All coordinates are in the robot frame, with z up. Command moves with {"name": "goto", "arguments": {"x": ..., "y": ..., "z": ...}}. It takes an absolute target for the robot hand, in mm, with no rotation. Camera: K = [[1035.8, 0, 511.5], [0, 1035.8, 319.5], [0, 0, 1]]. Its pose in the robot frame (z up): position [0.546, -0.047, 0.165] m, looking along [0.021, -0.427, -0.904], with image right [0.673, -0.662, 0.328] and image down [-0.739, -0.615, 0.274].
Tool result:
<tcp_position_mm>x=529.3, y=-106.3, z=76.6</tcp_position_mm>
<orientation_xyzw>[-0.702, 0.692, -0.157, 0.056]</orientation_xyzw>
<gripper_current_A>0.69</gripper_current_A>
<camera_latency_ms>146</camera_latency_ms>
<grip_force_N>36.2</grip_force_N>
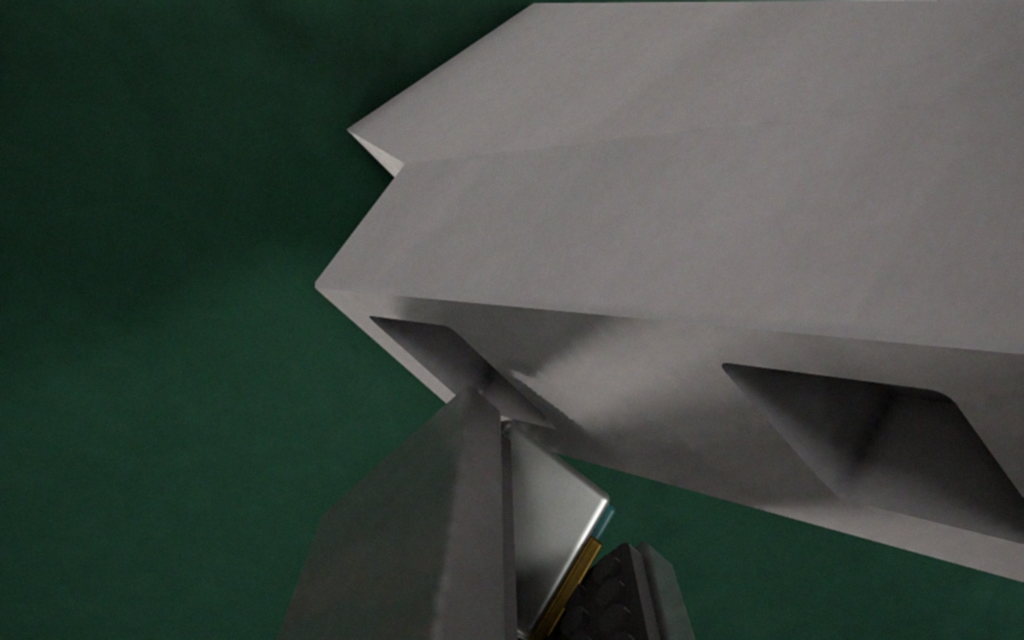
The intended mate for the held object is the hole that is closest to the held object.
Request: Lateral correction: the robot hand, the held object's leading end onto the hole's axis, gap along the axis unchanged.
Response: {"name": "goto", "arguments": {"x": 527.1, "y": -95.1, "z": 70.2}}
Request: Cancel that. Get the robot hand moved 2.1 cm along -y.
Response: {"name": "goto", "arguments": {"x": 529.3, "y": -127.3, "z": 76.6}}
